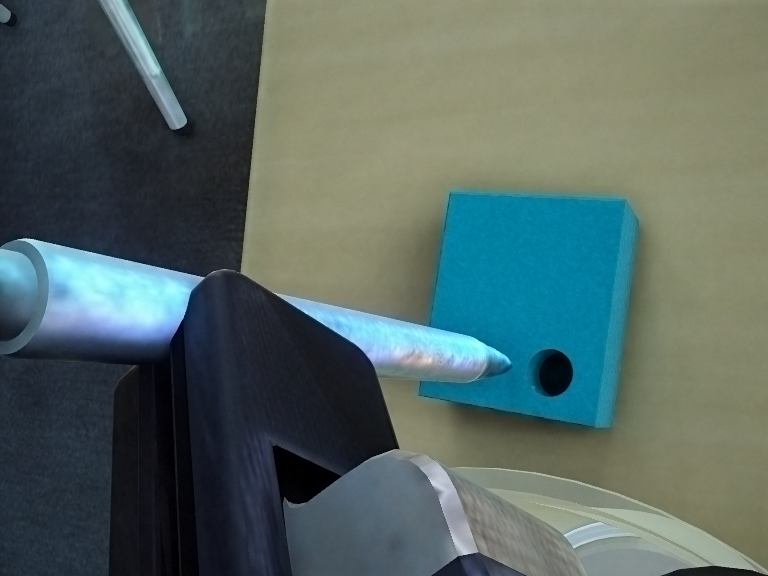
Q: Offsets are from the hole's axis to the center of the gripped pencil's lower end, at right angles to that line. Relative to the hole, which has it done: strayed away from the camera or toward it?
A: away

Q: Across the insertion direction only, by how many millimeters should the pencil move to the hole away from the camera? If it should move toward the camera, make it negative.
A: -8.6 mm

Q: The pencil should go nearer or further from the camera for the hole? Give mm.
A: Nearer, 8.6 mm.
